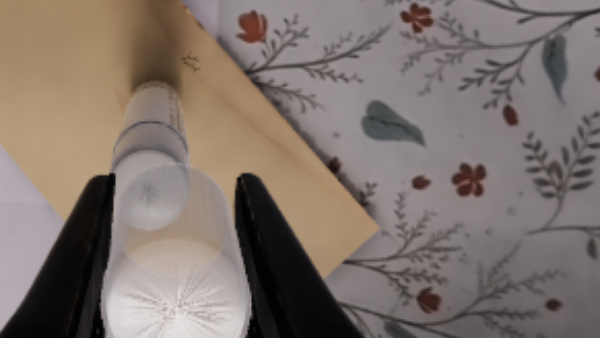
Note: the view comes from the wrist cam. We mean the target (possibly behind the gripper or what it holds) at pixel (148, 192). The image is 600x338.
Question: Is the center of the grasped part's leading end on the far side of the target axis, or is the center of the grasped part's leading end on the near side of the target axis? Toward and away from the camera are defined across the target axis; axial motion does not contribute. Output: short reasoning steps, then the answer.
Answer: Leading end at (172, 220), target at (148, 192)
Gap along the axis ≈ 24.5 mm
Pushed straight on, it lands at (171, 176)
Its miss has a component of 16.8 px to the near side
Scale that way ≈ 3.74 px/mm
Offset = 16.8 / 3.74 = 4.5 mm
Answer: near side
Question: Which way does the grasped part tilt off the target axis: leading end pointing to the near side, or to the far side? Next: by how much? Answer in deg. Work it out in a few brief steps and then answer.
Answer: If it were straight, the grasped part would be seen about 26° from end-on
It's seen about 31° from end-on
Its tail end leans 31 - 26 = 5° to the far side, so its leading end points to the near side
Answer: near side, 5°
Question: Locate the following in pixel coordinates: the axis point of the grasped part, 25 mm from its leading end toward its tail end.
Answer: (176, 309)
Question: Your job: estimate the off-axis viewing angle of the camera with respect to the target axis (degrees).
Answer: 23°
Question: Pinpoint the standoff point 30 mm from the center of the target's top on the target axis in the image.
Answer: (143, 255)
